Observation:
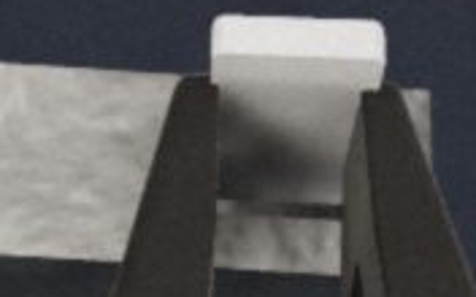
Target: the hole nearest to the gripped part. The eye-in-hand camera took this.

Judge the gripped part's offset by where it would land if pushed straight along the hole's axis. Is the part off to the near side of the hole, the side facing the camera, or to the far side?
near
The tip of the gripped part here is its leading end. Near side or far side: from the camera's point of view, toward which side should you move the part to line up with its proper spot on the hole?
Far side
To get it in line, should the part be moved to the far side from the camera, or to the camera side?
To the far side from the camera, 1.5 mm.
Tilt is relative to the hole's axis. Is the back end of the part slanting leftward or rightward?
It slants leftward.
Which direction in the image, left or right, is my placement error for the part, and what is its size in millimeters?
Right, 1.0 mm
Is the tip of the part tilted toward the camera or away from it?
toward
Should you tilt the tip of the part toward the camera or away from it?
away
